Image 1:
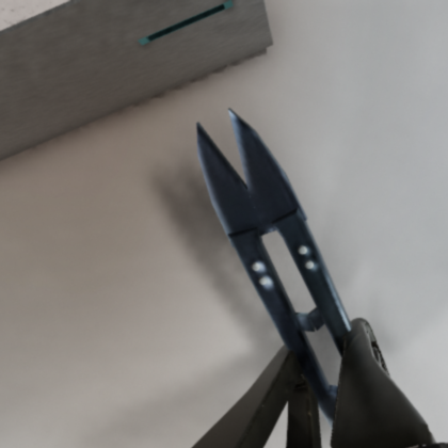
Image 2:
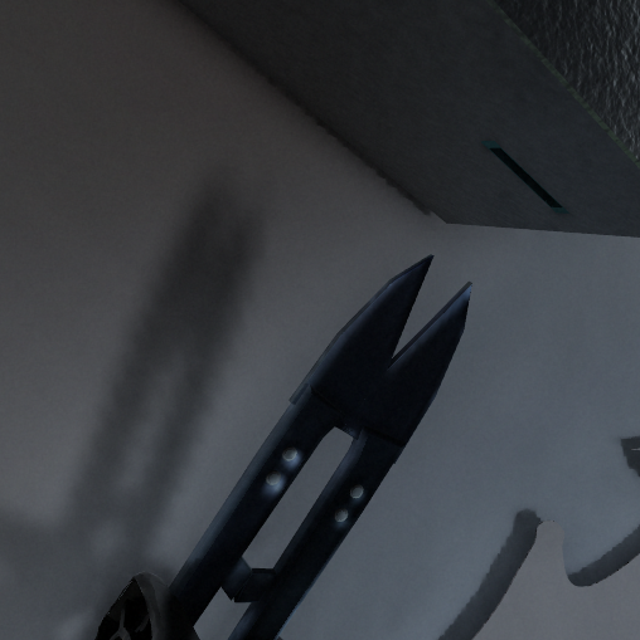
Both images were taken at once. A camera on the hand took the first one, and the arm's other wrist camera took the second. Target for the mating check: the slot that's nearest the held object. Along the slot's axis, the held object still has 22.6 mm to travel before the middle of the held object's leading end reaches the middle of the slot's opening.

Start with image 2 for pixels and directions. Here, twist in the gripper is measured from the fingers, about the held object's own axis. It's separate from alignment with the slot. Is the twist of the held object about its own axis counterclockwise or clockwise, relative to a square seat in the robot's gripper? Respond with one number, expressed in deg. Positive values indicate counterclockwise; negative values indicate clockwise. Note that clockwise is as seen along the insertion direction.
1
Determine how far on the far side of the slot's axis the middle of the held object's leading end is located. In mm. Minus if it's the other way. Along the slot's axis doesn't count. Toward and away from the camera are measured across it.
2
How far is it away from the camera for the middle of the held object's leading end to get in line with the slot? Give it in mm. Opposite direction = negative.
-2
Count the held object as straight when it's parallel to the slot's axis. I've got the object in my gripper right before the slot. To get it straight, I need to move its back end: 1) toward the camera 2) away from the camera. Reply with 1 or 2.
1
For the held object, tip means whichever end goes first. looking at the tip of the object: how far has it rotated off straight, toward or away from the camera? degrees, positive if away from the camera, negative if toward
-12°
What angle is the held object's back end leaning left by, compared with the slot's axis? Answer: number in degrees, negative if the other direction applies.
8
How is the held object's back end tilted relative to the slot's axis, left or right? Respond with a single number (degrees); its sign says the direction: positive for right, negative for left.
-8
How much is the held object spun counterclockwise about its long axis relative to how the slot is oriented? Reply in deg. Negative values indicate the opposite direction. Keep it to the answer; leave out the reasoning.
13
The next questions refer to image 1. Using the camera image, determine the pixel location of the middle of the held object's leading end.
(213, 115)
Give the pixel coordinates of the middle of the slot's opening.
(185, 22)
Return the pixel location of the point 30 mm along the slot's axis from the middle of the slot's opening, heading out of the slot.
(232, 133)
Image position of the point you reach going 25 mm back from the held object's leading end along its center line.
(252, 197)
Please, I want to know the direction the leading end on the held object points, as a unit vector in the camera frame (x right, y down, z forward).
[-0.39, -0.86, -0.34]
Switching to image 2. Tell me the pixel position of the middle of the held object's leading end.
(451, 268)
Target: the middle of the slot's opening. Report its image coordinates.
(526, 178)
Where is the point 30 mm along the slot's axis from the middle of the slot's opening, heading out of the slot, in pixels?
(464, 314)
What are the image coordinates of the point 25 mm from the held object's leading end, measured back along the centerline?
(378, 380)
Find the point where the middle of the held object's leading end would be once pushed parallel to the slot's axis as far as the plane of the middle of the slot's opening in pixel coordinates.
(498, 169)
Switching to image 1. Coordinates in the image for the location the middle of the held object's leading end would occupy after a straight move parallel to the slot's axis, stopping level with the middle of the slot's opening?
(178, 34)
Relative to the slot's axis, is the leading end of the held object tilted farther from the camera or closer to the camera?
Closer
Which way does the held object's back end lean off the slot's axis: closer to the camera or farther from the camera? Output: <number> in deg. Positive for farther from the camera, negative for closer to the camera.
14
